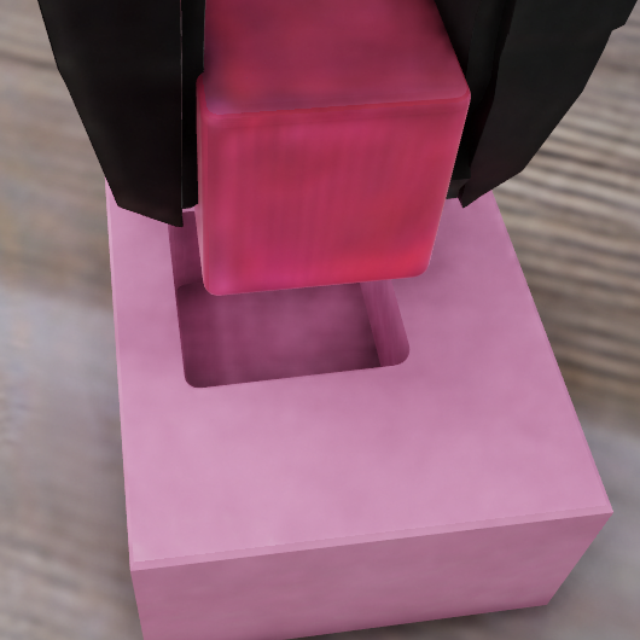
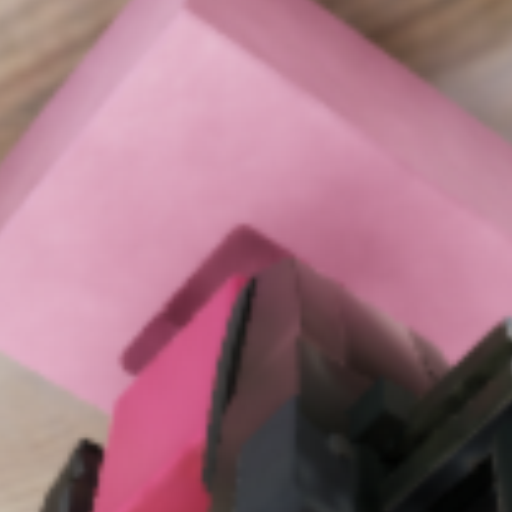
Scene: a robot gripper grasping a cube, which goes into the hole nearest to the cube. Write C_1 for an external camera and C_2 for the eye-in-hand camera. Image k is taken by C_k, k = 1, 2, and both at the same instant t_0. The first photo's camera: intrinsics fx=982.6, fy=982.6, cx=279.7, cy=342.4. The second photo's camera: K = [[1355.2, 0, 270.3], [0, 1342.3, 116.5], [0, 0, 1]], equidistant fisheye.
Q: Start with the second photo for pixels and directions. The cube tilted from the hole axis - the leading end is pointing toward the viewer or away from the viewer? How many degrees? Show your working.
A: If it were straight, the cube would be seen about 41° from end-on
It's seen about 40° from end-on
Its back end leans 41 - 40 = 1° toward the viewer, so its leading end points away from the viewer
=> 1° away
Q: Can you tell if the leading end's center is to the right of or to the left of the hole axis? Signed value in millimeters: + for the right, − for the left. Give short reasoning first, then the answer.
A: Leading end at [260, 394], hole at [265, 350]
Gap along the axis ≈ 13.6 mm
Pushed straight in, it lands at [261, 333]
Its miss has a component of 4.3 px to the left
Scale that way ≈ 6.97 px/mm
Offset = 4.3 / 6.97 = 0.6 mm
=> -0.6
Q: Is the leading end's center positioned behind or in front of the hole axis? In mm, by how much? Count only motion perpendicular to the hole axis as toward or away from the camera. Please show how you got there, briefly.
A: The second photo: leading end at [260, 394], hole at [265, 350]
The first photo: leading end at [302, 207], hole at [284, 284]
Let g be the gap along the axis, d the offset away from the second photo's camera, and s the offset to the right in the second photo
s ≈ -0.6 mm
In the second photo it looks 6.0 mm out along the axis: 0.63 g + 0.78 d = 6.0
In the first photo it looks 10.8 mm out along the axis: 0.63 g - 0.59 d - 0.5 s = 10.8
Solving: g = 13.6 mm, d = -3.3 mm
=> 3.3 mm in front
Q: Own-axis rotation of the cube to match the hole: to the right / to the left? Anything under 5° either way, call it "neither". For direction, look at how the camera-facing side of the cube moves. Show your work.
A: Across its leading end, its midline runs from [168, 337] to [346, 447]
Matched to the hole, that would run from [168, 338] to [347, 446]
So it's rolled about 1° to the right
=> neither
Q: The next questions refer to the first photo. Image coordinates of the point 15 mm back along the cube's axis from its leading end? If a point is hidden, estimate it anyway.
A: [309, 121]
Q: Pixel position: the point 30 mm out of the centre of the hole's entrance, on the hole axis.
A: [296, 129]
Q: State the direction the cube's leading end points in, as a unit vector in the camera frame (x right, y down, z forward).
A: [-0.04, 0.60, 0.80]
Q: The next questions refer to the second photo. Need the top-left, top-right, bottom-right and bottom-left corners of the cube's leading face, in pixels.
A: [238, 266], [418, 384], [279, 505], [105, 401]
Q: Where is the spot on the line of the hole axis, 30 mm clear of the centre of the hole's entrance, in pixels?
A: [263, 496]
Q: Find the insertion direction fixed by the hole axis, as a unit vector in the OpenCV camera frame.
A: [0.00, -0.48, 0.88]
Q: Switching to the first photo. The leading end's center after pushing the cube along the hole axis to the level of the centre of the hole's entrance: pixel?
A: [296, 270]
